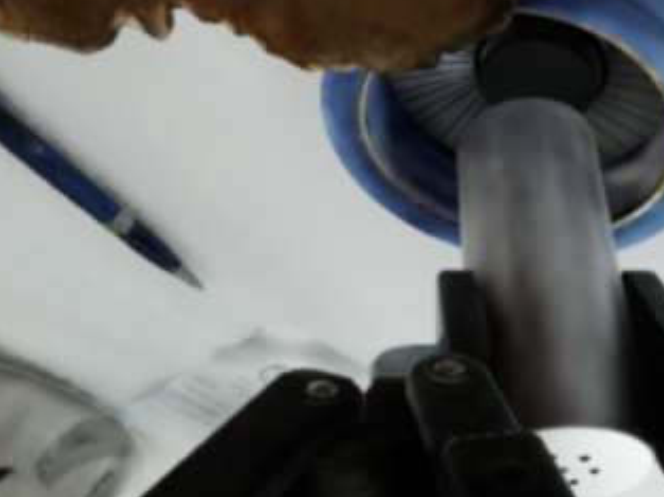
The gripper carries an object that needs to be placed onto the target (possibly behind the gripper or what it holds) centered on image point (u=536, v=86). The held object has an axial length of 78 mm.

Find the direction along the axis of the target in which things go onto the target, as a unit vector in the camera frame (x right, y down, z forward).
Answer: [0.21, -0.78, 0.59]
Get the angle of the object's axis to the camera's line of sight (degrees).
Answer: 45
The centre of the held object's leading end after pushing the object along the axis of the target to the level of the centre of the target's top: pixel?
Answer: (536, 91)
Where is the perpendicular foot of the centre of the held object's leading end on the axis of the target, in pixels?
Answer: (525, 145)
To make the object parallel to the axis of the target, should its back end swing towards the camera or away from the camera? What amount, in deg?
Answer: 3° away
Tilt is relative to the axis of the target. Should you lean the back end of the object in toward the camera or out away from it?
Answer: away
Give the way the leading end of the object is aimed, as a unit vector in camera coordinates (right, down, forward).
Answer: [0.00, -0.76, 0.64]
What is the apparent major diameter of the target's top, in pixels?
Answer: 122
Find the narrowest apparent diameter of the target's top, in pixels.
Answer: 91
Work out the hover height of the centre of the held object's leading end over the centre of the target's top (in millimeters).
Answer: 20.2
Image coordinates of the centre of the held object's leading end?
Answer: (525, 150)
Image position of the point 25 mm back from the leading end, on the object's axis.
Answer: (535, 232)
